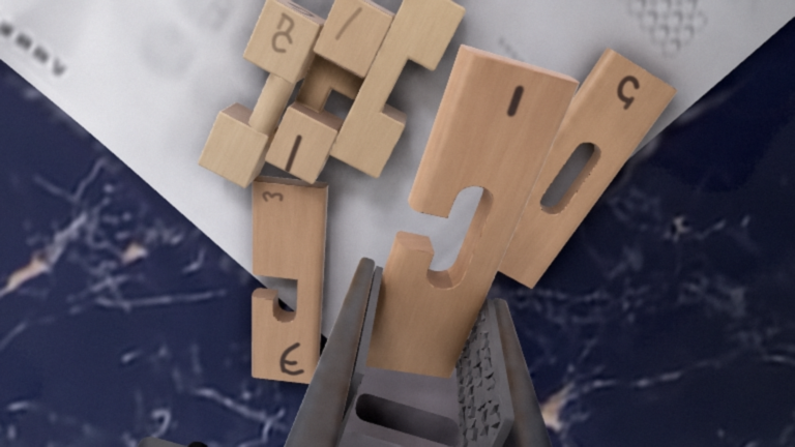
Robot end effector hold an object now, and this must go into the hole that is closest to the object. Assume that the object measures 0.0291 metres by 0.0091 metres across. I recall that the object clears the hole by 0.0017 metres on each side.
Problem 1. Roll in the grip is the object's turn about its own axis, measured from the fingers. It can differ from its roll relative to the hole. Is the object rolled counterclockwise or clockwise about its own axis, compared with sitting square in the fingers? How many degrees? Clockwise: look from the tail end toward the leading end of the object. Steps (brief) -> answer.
Across its leading end, its midline runs from (356, 355) to (450, 369)
Square in the fingers, that would run from (356, 348) to (451, 376)
So it's rolled about 12° counterclockwise
Final answer: Counterclockwise, 12°
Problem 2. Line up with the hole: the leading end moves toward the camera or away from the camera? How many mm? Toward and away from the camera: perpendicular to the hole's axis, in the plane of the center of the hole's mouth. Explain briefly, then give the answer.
Leading end at (404, 362), hole at (408, 419)
Gap along the axis ≈ 16.5 mm
Pushed straight in, it lands at (387, 406)
Its miss has a component of 3.9 px away from the camera
Scale that way ≈ 2.1 px/mm
Offset = 3.9 / 2.1 = 1.9 mm
Final answer: Toward, 1.9 mm
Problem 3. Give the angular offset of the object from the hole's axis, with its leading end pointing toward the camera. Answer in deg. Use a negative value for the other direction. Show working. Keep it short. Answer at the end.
Leading end at (404, 362)
50 mm back along its center line: (461, 215)
If it were straight, that would be at (462, 210)
The difference has a component of 4.3 px toward the camera
At about 1.19 px/mm, that's 4.3 / 1.19 = 3.6 mm
Its tail end leans asin(3.6 / 50) = 4° that way, so its leading end points away from the camera
Final answer: -4
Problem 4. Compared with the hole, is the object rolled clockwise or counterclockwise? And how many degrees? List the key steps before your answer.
Across its leading end, its midline runs from (356, 355) to (450, 369)
Matched to the hole, that would run from (356, 348) to (451, 376)
So it's rolled about 12° counterclockwise
Final answer: Counterclockwise, 12°
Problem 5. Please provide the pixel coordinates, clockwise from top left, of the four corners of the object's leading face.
(355, 345), (447, 359), (453, 380), (357, 366)
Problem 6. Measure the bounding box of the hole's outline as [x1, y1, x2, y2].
[355, 394, 459, 445]
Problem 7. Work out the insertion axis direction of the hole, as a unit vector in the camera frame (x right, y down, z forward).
[-0.30, 0.88, 0.36]
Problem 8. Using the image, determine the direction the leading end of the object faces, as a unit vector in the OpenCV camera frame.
[-0.29, 0.86, 0.43]
